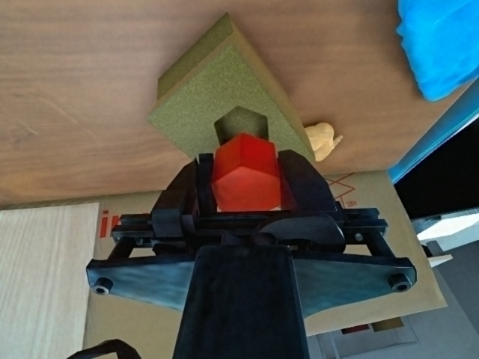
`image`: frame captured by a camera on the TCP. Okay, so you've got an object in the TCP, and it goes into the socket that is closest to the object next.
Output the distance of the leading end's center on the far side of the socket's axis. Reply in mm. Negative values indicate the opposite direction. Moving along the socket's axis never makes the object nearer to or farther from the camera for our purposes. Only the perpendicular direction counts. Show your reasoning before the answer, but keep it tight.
Leading end at (246, 159), socket at (242, 133)
Gap along the axis ≈ 24.4 mm
Pushed straight in, it lands at (247, 135)
Its miss has a component of 2.5 px farther from the camera
Scale that way ≈ 1.42 px/mm
Offset = 2.5 / 1.42 = 1.8 mm
So: +1.8

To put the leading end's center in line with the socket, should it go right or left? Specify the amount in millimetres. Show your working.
Leading end at (246, 159), socket at (242, 133)
Gap along the axis ≈ 24.4 mm
Pushed straight in, it lands at (247, 135)
Its miss has a component of 4.9 px right
Scale that way ≈ 1.64 px/mm
Offset = 4.9 / 1.64 = 3.0 mm
So: Left, 3.0 mm

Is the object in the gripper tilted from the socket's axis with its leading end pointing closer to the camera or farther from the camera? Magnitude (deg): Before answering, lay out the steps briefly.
If it were straight, the object would be seen about 37° from end-on
It's seen about 38° from end-on
Its back end leans 38 - 37 = 1° farther from the camera, so its leading end points closer to the camera
So: Closer, 1°

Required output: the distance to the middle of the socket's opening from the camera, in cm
15.3 cm

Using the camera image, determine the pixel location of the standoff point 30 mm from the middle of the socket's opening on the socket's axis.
(241, 163)

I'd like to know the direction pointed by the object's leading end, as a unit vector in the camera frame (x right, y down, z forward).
[0.02, -0.68, 0.74]

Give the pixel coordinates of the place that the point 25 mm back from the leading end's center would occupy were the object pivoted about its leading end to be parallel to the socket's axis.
(246, 192)
